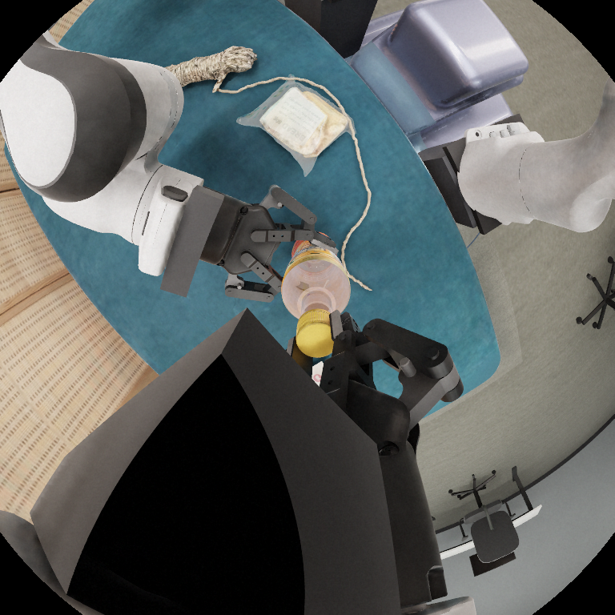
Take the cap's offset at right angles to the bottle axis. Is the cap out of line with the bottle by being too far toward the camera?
No
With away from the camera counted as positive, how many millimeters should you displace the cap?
-5.7 mm
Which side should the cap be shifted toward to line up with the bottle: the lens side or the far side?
the lens side
